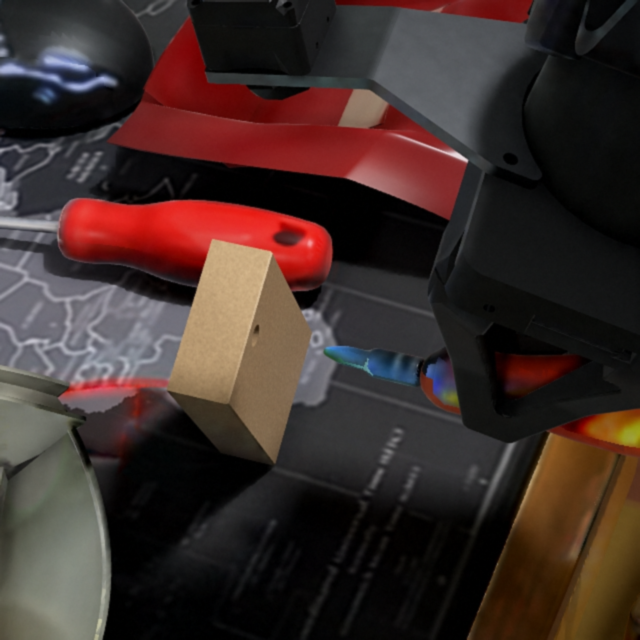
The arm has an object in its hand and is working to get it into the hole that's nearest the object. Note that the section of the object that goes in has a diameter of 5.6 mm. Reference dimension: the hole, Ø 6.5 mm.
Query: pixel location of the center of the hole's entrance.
(255, 335)
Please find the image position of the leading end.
(323, 351)
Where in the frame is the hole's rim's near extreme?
(252, 335)
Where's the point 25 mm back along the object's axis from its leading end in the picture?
(409, 365)
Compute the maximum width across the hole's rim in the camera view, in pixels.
23 px
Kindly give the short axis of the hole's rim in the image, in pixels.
6 px
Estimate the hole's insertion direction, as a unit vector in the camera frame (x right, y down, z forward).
[-0.95, -0.21, 0.21]
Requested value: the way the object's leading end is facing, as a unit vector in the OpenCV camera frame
[-0.93, -0.15, 0.33]
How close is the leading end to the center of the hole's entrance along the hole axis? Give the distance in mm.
20 mm
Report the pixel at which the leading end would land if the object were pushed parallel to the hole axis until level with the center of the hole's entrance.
(255, 335)
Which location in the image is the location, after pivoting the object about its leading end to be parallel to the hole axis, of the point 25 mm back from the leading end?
(410, 370)
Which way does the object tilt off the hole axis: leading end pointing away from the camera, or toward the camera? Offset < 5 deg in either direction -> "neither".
Away
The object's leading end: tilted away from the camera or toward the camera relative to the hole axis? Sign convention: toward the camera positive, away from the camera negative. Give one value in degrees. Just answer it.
-7
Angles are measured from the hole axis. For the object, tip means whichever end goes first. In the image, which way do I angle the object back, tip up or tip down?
Tip up
